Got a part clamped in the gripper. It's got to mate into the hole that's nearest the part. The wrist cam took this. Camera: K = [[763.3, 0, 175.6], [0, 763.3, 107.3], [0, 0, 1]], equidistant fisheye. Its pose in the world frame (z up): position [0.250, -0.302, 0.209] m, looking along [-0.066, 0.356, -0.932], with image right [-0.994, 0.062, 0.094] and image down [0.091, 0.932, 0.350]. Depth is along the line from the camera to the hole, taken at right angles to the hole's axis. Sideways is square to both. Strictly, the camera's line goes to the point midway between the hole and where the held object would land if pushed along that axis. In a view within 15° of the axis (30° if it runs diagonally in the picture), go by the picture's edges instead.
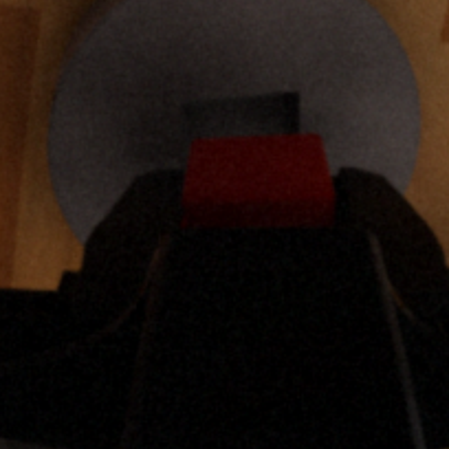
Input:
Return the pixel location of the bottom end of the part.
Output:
(258, 189)

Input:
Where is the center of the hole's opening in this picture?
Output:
(241, 151)

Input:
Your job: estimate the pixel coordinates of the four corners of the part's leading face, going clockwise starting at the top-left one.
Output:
(190, 136), (320, 130), (321, 239), (200, 244)

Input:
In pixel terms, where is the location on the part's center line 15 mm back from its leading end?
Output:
(259, 224)

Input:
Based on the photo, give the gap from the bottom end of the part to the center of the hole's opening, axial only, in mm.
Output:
22 mm

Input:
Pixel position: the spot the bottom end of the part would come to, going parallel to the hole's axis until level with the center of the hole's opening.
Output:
(242, 152)

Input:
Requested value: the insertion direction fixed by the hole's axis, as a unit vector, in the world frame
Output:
[0.00, 0.00, -1.00]

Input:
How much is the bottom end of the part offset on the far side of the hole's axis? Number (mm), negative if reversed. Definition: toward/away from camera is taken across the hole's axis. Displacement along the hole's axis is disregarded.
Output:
0

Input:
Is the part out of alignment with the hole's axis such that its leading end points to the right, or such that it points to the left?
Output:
Right

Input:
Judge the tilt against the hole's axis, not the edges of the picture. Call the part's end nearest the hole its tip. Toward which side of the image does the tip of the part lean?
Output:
Right

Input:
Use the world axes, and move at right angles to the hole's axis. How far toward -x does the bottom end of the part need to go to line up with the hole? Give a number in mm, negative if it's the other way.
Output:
0

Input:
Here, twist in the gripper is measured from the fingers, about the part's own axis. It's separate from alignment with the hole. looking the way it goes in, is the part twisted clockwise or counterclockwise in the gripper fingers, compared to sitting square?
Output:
counterclockwise

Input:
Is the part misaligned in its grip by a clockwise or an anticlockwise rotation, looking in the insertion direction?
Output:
Anticlockwise

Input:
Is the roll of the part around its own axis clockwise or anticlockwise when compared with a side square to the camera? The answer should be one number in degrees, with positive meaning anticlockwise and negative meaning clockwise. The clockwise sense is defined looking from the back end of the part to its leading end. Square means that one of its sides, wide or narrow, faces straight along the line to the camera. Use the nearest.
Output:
+2

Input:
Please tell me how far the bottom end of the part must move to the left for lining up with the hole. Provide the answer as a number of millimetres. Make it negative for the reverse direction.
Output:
0

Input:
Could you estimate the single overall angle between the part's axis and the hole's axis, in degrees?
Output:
11 degrees
